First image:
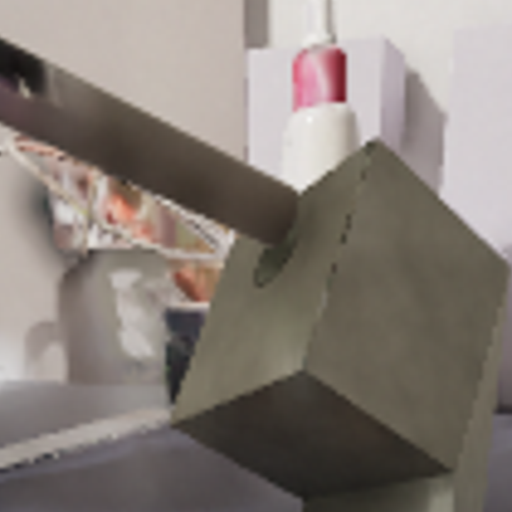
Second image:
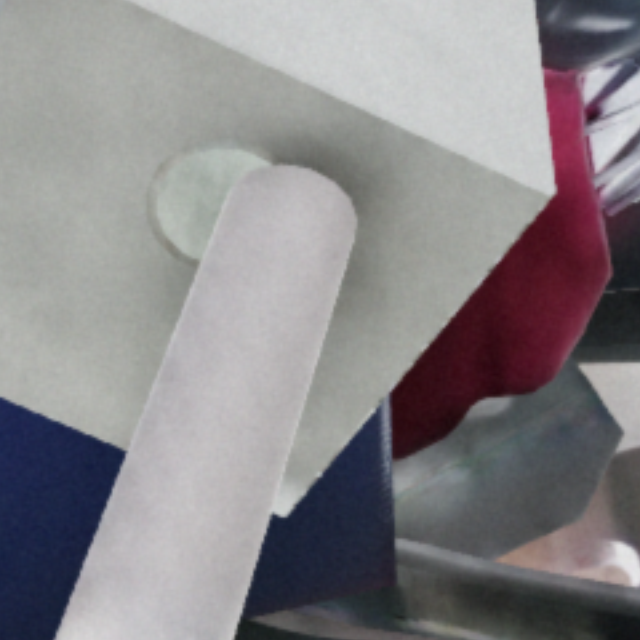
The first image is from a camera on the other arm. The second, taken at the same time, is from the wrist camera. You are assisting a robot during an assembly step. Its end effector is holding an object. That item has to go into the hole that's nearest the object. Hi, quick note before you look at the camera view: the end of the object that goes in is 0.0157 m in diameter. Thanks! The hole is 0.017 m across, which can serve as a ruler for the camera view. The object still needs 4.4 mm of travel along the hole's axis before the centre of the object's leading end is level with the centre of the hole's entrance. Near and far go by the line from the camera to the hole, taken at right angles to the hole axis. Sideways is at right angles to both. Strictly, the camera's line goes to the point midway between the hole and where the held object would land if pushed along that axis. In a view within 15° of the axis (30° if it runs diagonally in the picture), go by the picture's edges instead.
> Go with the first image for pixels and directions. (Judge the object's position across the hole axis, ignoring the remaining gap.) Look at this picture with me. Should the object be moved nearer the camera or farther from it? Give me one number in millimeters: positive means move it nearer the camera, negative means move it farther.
-2 mm

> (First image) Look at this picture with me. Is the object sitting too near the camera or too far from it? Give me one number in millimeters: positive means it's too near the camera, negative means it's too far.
+2 mm

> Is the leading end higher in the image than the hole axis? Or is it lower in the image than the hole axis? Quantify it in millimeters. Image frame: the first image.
8 mm higher

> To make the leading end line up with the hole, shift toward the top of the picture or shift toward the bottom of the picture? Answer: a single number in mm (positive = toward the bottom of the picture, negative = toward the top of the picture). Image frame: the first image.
8

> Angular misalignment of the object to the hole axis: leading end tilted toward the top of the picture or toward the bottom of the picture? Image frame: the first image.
up

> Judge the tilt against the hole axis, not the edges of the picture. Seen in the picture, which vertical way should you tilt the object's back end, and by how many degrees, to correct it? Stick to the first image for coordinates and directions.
Up, 11°
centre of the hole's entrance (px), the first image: (275, 254)
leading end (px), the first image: (283, 218)
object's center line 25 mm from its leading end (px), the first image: (200, 178)
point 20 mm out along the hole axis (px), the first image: (218, 210)
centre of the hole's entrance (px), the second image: (224, 209)
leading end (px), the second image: (290, 217)
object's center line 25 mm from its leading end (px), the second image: (237, 368)
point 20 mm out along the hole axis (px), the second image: (206, 307)
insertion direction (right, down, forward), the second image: [0.21, -0.70, 0.68]
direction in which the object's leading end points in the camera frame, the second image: [0.34, -0.77, 0.54]
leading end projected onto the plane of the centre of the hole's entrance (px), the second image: (292, 196)
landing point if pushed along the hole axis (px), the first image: (295, 228)
